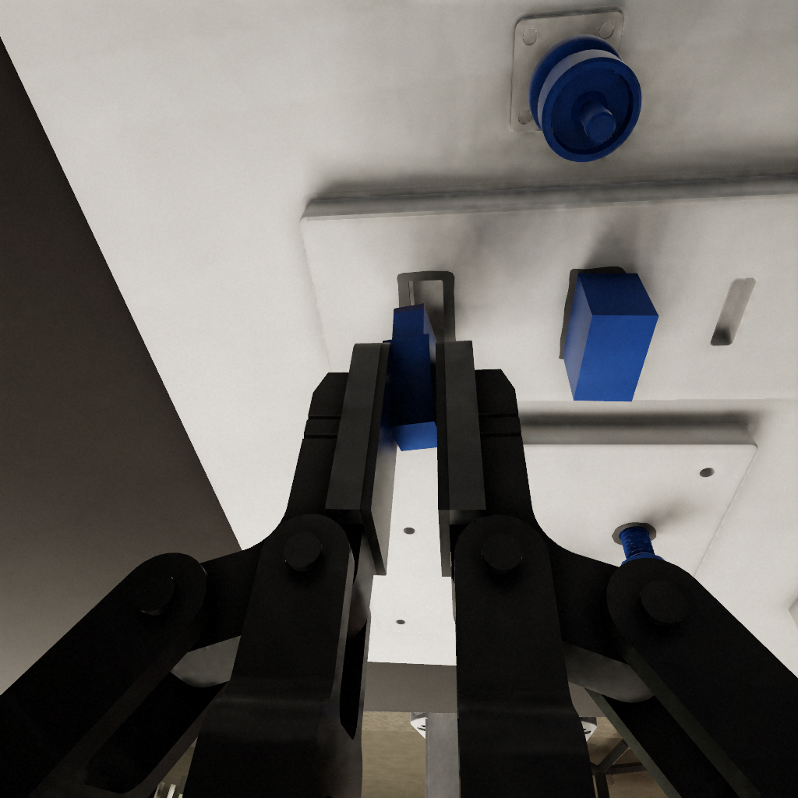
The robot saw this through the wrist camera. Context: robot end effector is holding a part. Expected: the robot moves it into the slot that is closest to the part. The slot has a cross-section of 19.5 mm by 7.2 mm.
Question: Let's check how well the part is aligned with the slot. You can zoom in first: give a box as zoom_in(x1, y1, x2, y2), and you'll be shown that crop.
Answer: zoom_in(350, 230, 590, 470)
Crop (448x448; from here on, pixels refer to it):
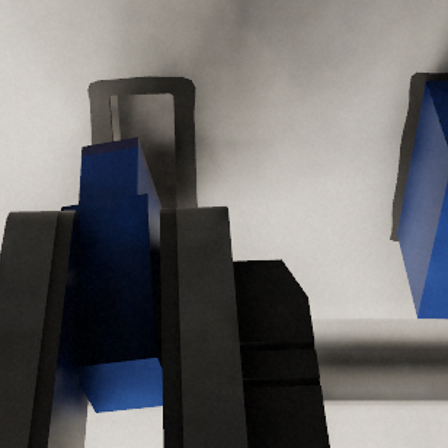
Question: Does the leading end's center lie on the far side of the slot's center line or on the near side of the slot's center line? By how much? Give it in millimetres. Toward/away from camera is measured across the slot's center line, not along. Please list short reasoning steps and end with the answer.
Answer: Leading end at [129, 194], slot at [145, 166]
Gap along the axis ≈ 5.6 mm
Pushed straight in, it lands at [131, 168]
Its miss has a component of 2.5 px to the far side
Scale that way ≈ 7.05 px/mm
Offset = 2.5 / 7.05 = 0.4 mm
So: far side, 0.4 mm
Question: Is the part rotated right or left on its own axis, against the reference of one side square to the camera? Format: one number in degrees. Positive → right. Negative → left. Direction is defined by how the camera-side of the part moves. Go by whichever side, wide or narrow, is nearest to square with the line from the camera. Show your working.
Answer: Across its leading end, its midline runs from [102, 198] to [156, 190]
Square to the camera, that would run from [101, 194] to [156, 195]
So it's rolled about 15° left
So: -15
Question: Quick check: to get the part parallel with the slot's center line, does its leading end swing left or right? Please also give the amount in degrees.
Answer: right, 3°
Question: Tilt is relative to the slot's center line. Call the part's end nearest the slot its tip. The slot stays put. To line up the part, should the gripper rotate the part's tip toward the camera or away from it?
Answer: Rotate the tip 14° away from the camera.
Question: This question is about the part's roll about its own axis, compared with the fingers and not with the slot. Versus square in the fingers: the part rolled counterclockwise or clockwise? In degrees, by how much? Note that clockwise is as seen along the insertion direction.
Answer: counterclockwise, 11°
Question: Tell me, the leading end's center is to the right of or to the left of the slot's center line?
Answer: left
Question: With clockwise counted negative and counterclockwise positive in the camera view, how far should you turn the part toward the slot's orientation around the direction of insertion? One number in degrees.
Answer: -10°
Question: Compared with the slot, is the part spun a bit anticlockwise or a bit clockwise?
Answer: anticlockwise
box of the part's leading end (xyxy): [81, 137, 172, 245]
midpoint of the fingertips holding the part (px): [121, 320]
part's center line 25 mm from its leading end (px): [125, 379]
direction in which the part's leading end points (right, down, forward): [0.04, -0.82, 0.57]
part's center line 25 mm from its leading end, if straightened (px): [116, 341]
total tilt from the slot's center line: 14°
